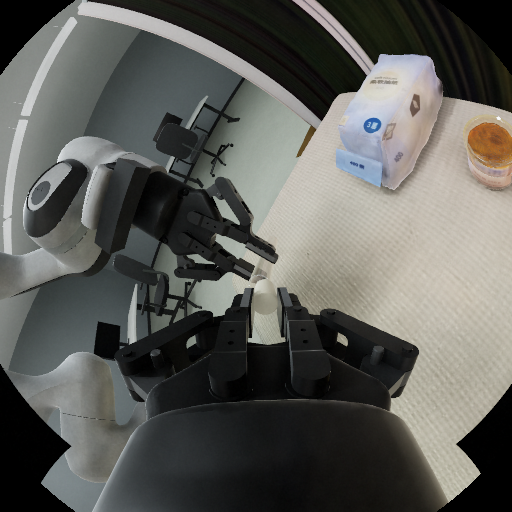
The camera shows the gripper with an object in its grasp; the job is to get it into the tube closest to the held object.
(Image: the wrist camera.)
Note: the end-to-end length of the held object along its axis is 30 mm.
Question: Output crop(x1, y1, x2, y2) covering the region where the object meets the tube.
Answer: crop(210, 220, 310, 320)
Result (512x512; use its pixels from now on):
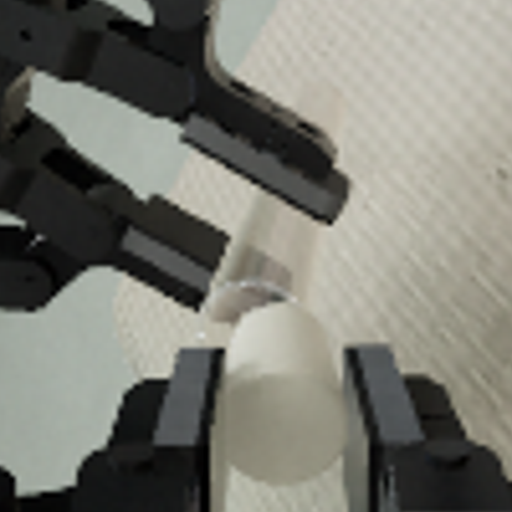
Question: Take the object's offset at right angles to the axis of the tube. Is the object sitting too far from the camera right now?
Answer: No
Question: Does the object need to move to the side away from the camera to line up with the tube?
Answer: Yes
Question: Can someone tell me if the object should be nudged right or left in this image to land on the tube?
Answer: It should be nudged left.
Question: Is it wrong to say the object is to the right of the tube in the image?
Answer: No
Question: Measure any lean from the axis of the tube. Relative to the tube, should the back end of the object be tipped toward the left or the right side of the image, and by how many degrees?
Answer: Toward the left side, 6 degrees
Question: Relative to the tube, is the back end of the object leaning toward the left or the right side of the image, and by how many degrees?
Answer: Toward the right side, 6 degrees
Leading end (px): (280, 346)
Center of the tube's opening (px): (252, 335)
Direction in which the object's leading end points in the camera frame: [0.02, -0.27, 0.96]
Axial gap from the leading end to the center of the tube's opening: 6.2 mm
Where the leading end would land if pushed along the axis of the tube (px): (283, 331)
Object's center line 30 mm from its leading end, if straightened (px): (259, 431)
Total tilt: 6 degrees
